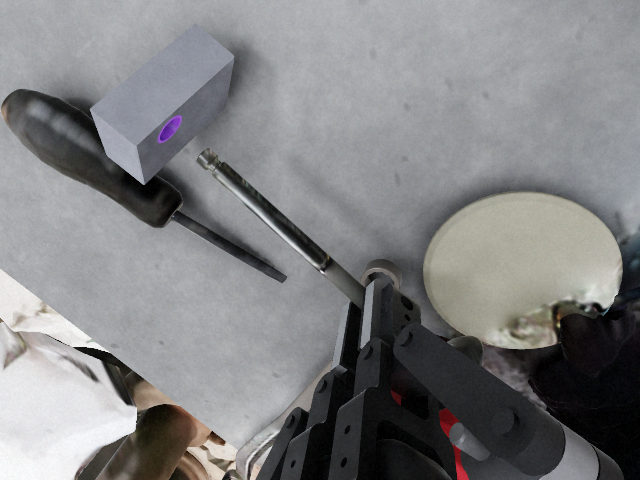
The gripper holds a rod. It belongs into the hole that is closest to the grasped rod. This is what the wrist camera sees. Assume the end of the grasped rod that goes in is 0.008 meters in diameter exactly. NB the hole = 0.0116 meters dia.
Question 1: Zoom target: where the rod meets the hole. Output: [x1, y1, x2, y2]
[130, 80, 260, 210]
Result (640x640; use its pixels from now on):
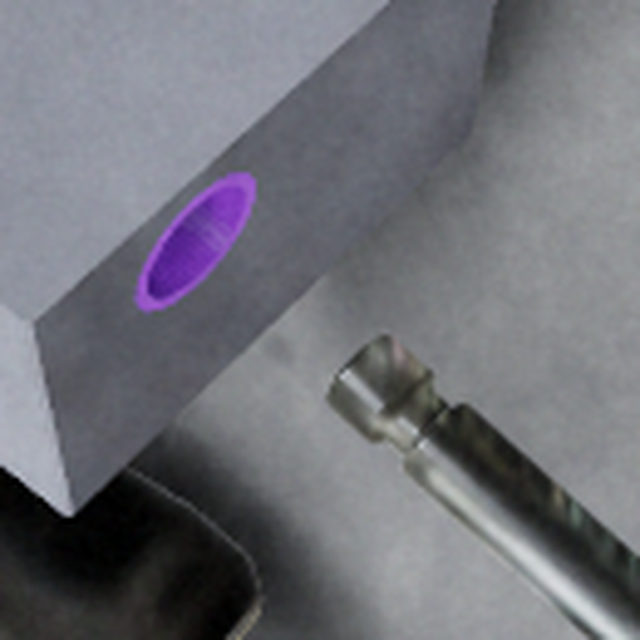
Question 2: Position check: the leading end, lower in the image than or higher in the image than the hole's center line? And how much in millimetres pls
0 mm
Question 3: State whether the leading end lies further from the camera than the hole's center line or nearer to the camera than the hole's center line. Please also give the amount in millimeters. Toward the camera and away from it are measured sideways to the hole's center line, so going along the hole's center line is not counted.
0 mm
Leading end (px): (357, 368)
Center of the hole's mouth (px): (196, 242)
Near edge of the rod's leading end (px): (347, 359)
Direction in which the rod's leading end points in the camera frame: [-0.74, -0.67, -0.05]
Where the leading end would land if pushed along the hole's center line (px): (198, 238)
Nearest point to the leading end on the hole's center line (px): (355, 372)
